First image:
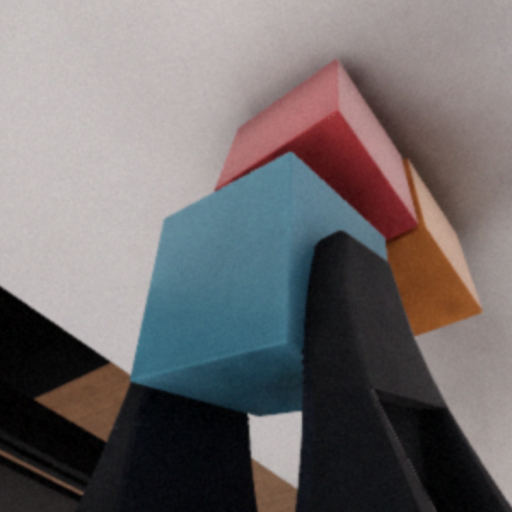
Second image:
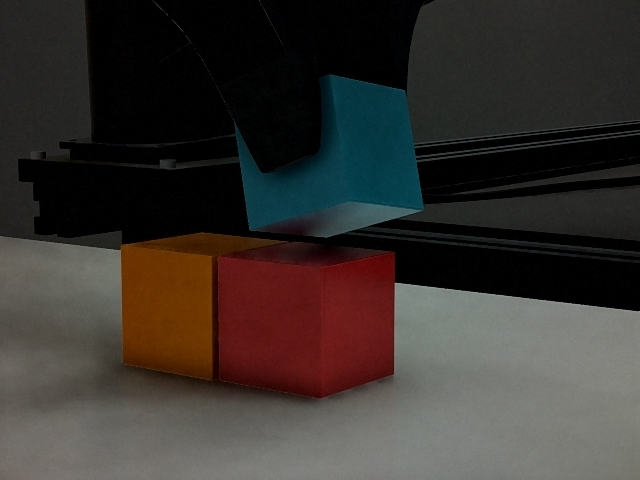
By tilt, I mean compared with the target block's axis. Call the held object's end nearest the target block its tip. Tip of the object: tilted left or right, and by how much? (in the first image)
Left by 4.1°

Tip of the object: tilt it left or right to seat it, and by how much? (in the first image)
Right by 4.1°

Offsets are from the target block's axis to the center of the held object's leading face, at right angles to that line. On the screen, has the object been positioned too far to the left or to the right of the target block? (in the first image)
It has been positioned too far to the left.

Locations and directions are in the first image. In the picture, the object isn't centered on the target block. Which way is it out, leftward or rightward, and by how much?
Leftward, 9.6 mm

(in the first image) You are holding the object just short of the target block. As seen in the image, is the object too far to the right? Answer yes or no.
No

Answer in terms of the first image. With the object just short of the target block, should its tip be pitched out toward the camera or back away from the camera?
Back away from the camera
